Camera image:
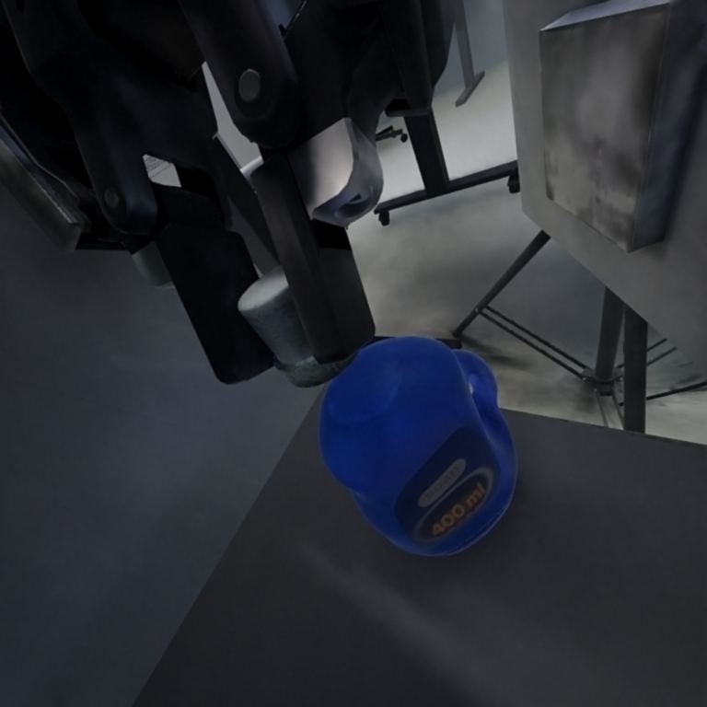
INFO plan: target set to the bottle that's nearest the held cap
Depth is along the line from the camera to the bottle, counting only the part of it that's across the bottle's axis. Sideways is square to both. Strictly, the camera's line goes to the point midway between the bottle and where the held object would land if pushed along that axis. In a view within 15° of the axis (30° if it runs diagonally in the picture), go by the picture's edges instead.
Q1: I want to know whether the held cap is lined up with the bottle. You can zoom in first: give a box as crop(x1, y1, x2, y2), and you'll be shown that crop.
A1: crop(200, 240, 410, 450)
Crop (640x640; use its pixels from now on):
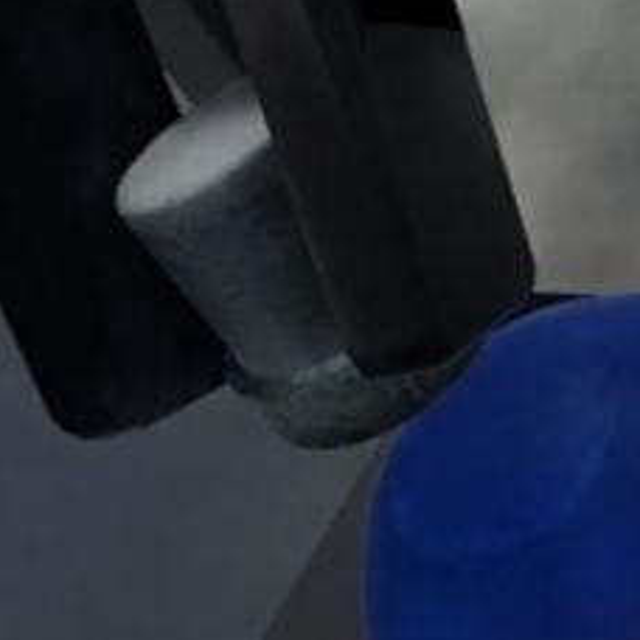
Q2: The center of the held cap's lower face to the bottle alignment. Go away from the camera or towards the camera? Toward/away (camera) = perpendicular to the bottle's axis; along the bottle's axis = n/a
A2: Towards
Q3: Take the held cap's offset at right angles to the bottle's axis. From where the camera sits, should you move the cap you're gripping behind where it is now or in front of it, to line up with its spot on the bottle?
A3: In front
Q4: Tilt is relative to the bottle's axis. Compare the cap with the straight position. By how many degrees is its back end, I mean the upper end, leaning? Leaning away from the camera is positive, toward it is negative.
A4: +3°
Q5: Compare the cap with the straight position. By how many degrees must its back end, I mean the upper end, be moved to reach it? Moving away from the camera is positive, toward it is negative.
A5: -3°
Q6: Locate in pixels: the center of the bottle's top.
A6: (509, 379)
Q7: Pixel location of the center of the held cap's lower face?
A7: (380, 343)
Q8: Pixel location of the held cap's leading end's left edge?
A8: (270, 424)
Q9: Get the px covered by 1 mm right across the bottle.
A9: 10.4
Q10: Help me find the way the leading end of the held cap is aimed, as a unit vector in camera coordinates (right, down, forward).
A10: [0.46, 0.67, 0.58]
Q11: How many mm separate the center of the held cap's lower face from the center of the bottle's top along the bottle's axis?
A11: 8.6 mm
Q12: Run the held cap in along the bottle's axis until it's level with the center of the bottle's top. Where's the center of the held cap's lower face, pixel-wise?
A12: (425, 398)
